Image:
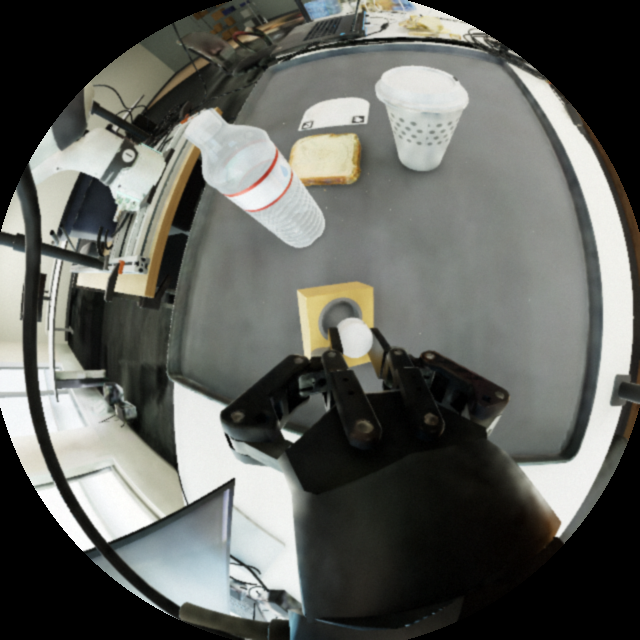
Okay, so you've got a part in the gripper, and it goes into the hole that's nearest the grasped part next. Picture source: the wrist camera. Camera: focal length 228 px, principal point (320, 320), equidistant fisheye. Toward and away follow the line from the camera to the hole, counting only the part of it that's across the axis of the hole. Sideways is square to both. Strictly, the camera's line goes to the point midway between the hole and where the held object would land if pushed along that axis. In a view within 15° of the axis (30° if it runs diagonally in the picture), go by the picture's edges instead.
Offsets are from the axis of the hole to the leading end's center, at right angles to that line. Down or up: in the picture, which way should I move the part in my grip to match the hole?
up
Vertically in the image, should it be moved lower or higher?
Higher
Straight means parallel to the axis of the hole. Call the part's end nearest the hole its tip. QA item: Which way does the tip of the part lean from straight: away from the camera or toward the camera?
The tip leans 16° away from the camera.
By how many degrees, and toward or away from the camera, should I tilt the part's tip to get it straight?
16 degrees, toward the camera.
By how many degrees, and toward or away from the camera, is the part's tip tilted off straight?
16 degrees, away from the camera.
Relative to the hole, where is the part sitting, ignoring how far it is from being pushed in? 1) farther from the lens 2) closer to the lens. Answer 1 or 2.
1
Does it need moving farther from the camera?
No.
